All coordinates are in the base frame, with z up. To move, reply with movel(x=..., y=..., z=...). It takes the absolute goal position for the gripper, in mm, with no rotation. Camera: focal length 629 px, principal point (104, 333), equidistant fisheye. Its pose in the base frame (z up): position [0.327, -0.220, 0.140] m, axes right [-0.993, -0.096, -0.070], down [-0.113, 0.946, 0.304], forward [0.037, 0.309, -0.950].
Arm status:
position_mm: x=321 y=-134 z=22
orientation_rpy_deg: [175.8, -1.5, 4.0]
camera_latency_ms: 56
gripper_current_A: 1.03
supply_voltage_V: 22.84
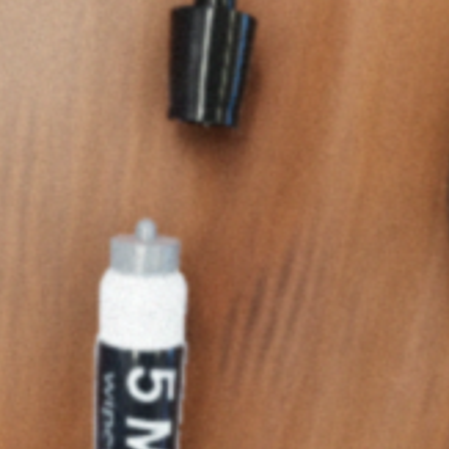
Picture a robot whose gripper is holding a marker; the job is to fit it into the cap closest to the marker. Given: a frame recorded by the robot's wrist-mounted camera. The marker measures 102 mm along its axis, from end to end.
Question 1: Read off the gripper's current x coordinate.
321
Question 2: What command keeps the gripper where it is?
movel(x=321, y=-134, z=22)
